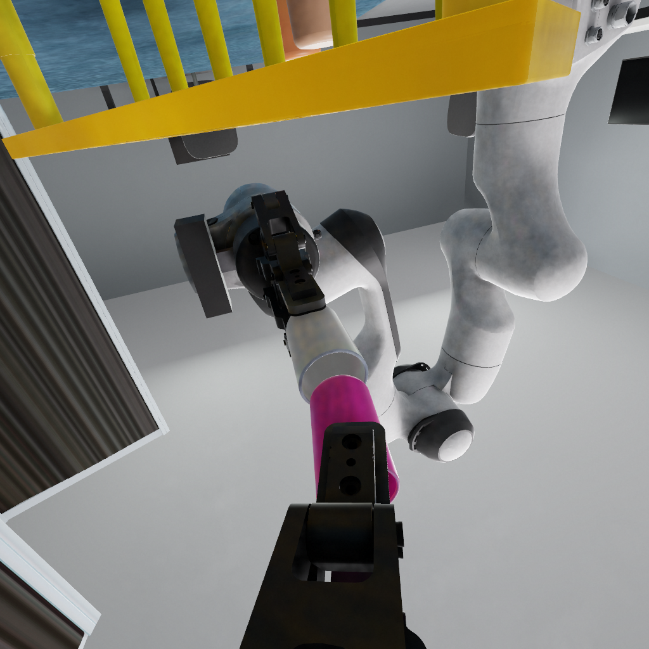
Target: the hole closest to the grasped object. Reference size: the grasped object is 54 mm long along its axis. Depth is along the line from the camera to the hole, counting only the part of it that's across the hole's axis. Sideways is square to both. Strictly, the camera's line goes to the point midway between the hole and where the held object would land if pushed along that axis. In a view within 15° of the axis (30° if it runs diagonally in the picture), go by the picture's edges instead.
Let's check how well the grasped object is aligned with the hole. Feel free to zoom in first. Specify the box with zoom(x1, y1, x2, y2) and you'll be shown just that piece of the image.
zoom(290, 340, 410, 460)
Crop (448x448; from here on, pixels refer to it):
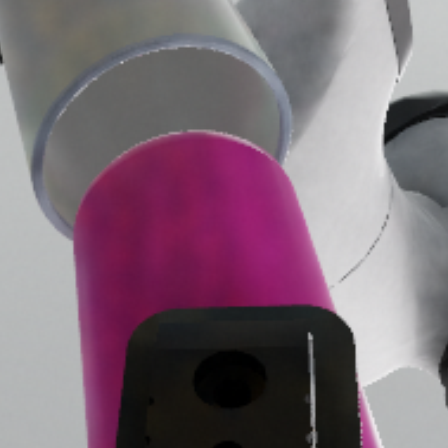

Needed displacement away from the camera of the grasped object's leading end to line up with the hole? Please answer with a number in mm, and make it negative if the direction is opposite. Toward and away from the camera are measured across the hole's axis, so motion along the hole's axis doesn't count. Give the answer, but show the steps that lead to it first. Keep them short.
Leading end at (181, 205), hole at (165, 153)
Gap along the axis ≈ 3.2 mm
Pushed straight in, it lands at (174, 190)
Its miss has a component of 37.2 px away from the camera
Scale that way ≈ 5.64 px/mm
Offset = 37.2 / 5.64 = 6.6 mm
So: -6.6

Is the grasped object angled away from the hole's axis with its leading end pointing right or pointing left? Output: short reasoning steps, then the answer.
Leading end at (181, 205)
10 mm back along its center line: (196, 257)
If it were straight, that would be at (204, 254)
The difference has a component of 9.2 px left
At about 7.91 px/mm, that's 9.2 / 7.91 = 1.2 mm
Its tail end leans asin(1.2 / 10) = 7° that way, so its leading end points right
So: right
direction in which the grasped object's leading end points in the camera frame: [-0.15, -0.51, 0.85]
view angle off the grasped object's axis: 43°
